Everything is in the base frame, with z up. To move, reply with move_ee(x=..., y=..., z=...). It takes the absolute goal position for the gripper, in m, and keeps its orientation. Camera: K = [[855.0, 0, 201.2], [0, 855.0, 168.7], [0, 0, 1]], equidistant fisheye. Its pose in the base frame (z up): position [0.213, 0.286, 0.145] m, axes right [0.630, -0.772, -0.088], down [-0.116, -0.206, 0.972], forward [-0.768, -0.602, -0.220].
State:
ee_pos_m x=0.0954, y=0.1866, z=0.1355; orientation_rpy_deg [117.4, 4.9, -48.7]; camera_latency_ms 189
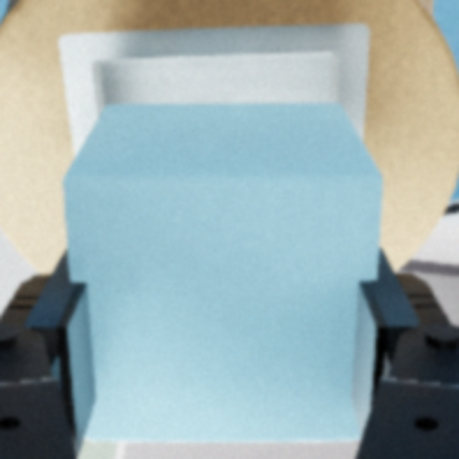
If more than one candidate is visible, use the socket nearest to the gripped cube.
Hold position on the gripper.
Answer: move_ee(x=0.0954, y=0.1866, z=0.1355)
